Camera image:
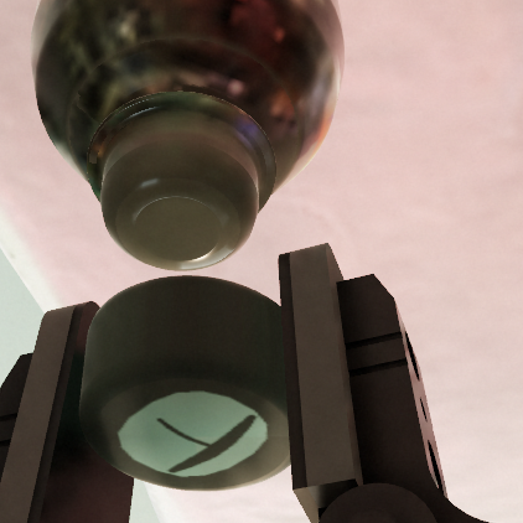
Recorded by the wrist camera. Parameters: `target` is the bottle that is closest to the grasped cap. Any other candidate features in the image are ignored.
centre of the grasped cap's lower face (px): (195, 339)
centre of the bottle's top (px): (176, 229)
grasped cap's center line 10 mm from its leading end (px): (193, 401)
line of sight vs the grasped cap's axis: 51.1°
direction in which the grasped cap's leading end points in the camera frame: [0.06, -0.60, 0.80]
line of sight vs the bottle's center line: 42.9°
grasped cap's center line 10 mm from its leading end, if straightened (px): (191, 399)
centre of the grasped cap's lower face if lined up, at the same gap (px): (166, 339)
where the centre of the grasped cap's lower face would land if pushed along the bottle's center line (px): (202, 229)
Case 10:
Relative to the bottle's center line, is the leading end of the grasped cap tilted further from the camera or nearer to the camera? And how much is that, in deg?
1.5° nearer
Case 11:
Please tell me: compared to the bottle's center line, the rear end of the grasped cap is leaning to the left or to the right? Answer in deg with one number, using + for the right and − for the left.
0.9
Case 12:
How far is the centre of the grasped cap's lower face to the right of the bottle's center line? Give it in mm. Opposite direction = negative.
4
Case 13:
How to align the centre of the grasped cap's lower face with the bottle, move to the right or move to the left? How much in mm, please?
4 mm left
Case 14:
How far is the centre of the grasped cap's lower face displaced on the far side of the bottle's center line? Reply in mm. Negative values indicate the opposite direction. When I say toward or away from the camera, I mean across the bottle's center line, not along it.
0
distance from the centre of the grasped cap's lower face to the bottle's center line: 4 mm
